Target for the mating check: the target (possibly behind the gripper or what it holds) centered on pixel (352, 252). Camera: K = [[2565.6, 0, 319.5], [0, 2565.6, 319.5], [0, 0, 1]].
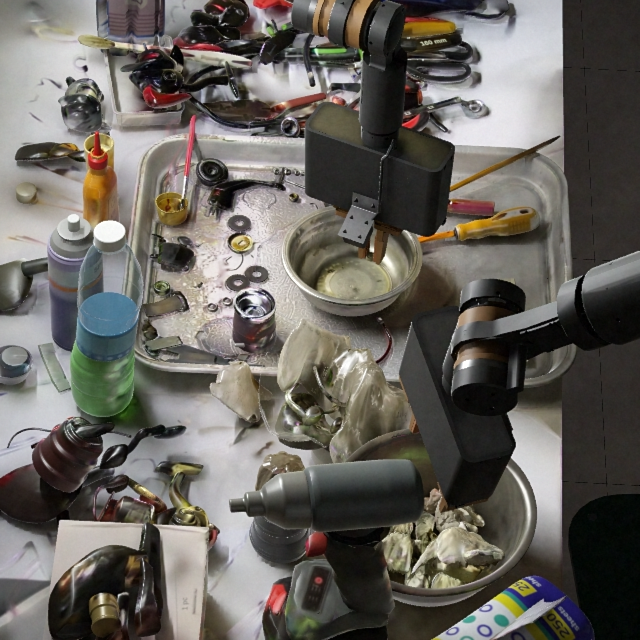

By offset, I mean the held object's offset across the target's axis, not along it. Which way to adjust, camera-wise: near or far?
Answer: Far.
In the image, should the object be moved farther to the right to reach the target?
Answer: No
